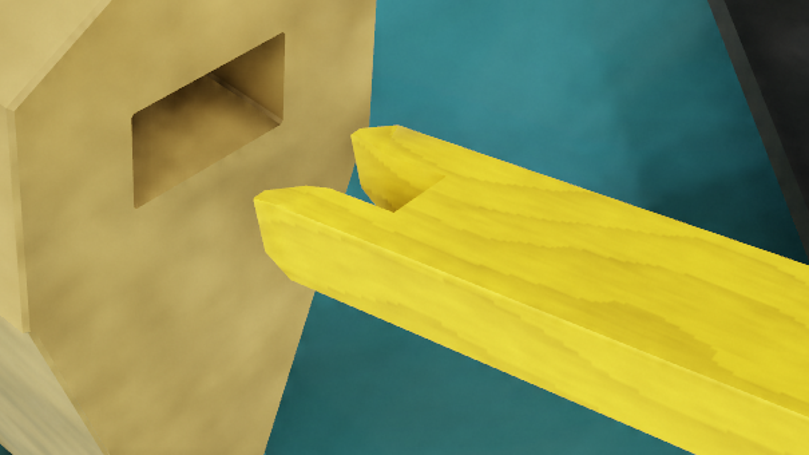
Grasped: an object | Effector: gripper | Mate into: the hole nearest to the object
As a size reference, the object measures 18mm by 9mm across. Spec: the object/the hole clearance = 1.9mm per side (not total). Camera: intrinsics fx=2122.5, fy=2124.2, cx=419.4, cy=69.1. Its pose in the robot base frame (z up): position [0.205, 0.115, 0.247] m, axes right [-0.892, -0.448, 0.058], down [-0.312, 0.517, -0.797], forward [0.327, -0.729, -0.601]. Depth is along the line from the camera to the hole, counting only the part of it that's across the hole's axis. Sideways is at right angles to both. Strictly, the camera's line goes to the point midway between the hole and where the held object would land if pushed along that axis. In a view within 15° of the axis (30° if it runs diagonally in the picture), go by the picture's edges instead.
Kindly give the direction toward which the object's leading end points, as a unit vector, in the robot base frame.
[0.92, -0.28, -0.26]
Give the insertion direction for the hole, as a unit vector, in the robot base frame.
[0.96, -0.28, 0.00]
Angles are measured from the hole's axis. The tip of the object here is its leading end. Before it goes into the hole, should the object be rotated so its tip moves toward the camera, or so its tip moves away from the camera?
It should be rotated so its tip moves toward the camera.
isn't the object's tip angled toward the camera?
no
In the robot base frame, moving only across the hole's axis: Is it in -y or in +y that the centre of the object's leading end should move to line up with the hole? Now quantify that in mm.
0 mm
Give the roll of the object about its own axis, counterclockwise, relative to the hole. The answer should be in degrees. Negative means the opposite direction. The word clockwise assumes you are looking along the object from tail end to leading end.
2
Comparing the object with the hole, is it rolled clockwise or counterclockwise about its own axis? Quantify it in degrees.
Counterclockwise, 2°
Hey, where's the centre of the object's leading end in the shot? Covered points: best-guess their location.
(312,188)
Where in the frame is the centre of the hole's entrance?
(210,119)
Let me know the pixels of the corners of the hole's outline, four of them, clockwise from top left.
(131,115), (285,30), (282,123), (134,210)
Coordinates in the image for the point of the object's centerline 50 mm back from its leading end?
(702,338)
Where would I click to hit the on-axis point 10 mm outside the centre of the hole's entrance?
(275,163)
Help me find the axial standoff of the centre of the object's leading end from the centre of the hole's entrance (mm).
16 mm
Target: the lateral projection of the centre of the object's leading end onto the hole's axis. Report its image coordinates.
(313,189)
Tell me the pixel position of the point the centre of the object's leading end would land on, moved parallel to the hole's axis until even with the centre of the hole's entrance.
(210,119)
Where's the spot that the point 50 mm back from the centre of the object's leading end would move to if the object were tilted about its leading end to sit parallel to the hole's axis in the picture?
(698,450)
